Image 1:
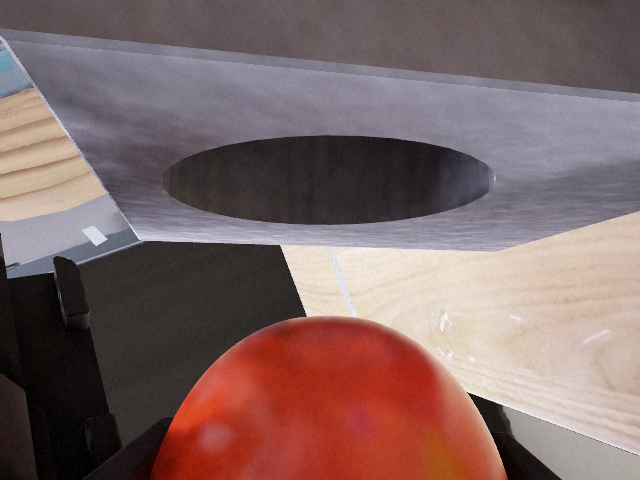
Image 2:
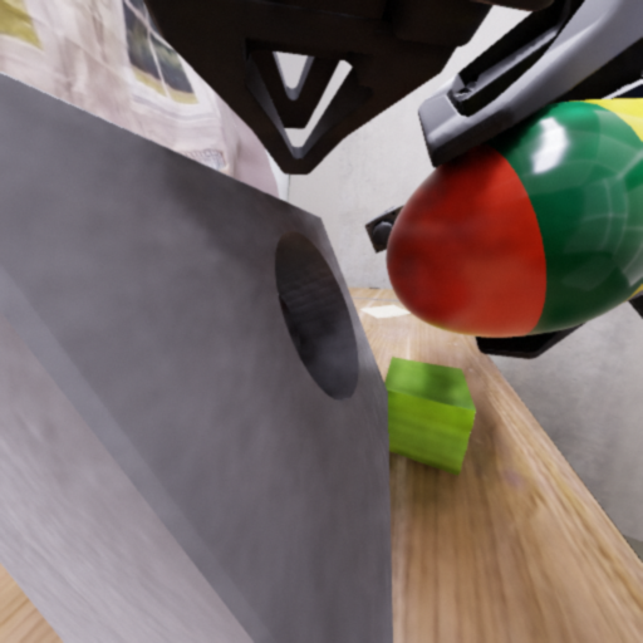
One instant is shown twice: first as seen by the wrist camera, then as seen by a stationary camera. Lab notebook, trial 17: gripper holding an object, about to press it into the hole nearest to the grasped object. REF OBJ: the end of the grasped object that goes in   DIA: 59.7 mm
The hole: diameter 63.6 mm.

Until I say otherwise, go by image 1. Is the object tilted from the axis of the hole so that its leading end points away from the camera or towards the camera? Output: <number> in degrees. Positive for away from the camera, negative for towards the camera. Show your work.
If it were straight, the object would be seen about 88° from end-on
It's seen about 88° from end-on
Its rear end leans 88 - 88 = 0°
=> 0
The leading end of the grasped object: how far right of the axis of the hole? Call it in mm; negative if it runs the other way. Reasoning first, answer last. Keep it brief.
Leading end at (327,315), hole at (327,193)
Gap along the axis ≈ 24.3 mm
Pushed straight in, it lands at (327,180)
Its miss has a component of 0.2 px left
Scale that way ≈ 5.25 px/mm
Offset = 0.2 / 5.25 = 0.0 mm
=> 0.0
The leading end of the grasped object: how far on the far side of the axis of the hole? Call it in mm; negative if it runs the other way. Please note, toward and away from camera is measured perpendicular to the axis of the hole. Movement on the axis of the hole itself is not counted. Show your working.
Image 1: leading end at (327,315), hole at (327,193)
Image 2: leading end at (390,281), hole at (328,313)
Let g be the gap along the axis, d the offset away from image 1's camera, and s the offset to the right in image 1
s ≈ 0.0 mm
In image 1 it looks 21.3 mm out along the axis: 0.97 g + 0.25 d = 21.3
In image 2 it looks 25.6 mm out along the axis: 0.94 g - 0.3 d + 0.13 s = 25.6
Solving: g = 24.3 mm, d = -9.1 mm
=> -9.1
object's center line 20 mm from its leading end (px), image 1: (328,435)
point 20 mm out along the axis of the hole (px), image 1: (327,294)
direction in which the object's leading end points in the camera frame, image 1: [0.00, -0.98, 0.17]
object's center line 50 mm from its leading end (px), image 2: (564,218)
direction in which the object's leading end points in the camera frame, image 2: [-0.88, 0.30, 0.37]
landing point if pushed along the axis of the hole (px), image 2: (331,303)
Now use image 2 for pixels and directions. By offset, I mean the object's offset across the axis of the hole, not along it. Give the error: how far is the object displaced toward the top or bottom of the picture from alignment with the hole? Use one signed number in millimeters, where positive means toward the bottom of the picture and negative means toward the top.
-3.4 mm
